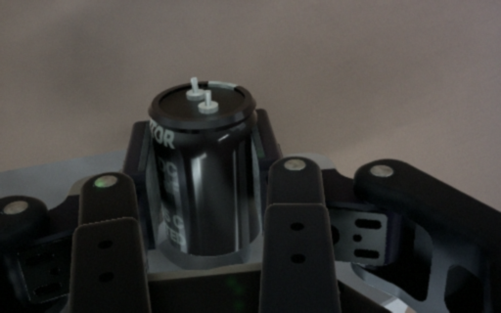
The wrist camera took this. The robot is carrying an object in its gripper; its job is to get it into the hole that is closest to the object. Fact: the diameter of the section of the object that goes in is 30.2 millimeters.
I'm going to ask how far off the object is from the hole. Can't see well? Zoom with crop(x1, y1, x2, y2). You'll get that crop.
crop(40, 3, 350, 313)
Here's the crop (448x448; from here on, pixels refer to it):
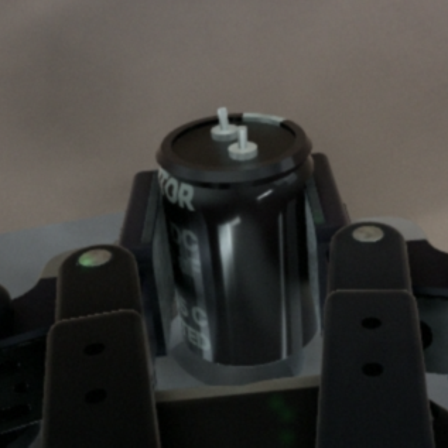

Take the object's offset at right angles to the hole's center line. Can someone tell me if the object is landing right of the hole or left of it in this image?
It's landing right of it.

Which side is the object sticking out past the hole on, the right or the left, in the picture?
right

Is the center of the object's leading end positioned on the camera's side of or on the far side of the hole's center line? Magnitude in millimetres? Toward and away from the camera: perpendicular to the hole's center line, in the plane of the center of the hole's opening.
0 mm

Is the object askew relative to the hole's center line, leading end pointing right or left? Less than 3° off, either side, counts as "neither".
Right
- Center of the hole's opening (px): [237, 343]
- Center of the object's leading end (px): [250, 325]
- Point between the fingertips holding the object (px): [235, 202]
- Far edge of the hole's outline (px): [247, 303]
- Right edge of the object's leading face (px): [319, 326]
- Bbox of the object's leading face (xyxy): [181, 286, 319, 370]
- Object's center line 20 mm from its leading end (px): [243, 247]
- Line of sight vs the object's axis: 54°
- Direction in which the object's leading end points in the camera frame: [0.04, 0.87, 0.49]
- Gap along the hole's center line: 5 mm
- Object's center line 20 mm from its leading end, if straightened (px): [268, 249]
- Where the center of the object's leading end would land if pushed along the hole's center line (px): [245, 344]
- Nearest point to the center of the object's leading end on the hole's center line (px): [242, 324]
